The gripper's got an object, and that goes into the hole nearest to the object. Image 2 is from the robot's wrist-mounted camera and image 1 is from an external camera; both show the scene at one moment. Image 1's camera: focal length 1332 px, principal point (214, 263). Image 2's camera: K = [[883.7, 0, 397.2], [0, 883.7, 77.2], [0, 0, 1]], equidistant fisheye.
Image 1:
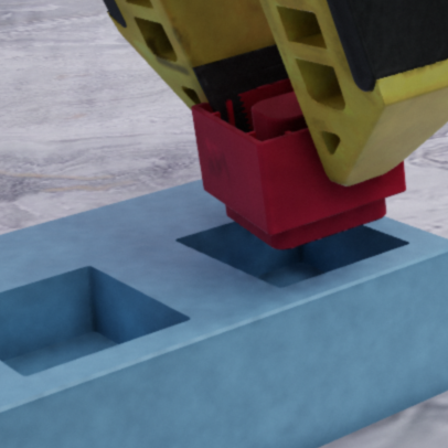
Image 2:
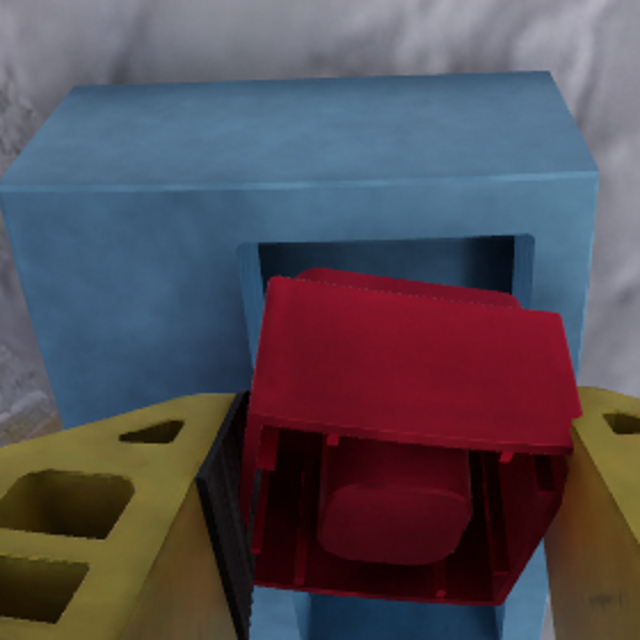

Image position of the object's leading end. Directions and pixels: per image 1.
(305, 214)
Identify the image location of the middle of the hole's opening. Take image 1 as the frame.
(290, 241)
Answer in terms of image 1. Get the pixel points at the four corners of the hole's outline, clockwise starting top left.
(173, 239), (299, 201), (411, 243), (280, 288)
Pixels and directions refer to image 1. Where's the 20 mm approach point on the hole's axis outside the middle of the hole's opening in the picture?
(289, 150)
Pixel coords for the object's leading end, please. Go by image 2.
(392, 359)
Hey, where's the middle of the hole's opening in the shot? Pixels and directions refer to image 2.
(389, 356)
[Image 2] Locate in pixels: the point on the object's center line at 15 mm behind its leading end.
(392, 457)
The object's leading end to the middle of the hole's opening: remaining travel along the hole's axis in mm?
5.2 mm
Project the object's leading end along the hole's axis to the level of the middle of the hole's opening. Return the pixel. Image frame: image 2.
(391, 333)
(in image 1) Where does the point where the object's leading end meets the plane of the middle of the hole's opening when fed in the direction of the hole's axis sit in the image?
(305, 237)
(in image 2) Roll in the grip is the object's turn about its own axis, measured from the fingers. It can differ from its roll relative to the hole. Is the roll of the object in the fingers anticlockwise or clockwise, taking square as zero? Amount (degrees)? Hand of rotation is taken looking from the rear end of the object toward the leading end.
11 deg clockwise
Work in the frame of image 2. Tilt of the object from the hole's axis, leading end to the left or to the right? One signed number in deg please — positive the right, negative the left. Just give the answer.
1
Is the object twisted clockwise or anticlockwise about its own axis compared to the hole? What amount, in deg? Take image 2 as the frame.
12 deg clockwise
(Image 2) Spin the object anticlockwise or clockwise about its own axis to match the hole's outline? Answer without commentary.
Anticlockwise
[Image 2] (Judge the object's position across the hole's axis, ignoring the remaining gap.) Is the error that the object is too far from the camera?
No
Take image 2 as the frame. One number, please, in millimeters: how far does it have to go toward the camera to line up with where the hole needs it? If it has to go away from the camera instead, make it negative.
-3.8 mm
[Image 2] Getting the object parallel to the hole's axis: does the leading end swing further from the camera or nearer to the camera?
Further
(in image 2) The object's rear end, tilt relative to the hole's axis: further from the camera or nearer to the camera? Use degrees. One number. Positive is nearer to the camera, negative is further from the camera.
-7
